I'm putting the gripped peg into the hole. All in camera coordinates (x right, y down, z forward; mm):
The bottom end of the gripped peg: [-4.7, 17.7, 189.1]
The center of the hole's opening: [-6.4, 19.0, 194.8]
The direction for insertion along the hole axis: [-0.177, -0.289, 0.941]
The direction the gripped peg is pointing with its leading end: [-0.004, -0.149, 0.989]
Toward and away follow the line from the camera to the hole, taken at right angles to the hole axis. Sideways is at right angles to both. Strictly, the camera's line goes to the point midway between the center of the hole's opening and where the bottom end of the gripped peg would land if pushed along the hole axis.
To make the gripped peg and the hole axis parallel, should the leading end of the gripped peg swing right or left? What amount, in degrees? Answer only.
left, 6°
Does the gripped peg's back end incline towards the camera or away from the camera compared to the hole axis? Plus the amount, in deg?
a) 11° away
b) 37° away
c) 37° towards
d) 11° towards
d
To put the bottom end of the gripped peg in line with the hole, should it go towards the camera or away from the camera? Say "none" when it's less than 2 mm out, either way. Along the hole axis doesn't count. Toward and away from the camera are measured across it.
away
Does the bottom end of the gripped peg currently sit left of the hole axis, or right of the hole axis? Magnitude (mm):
right, 1.7 mm
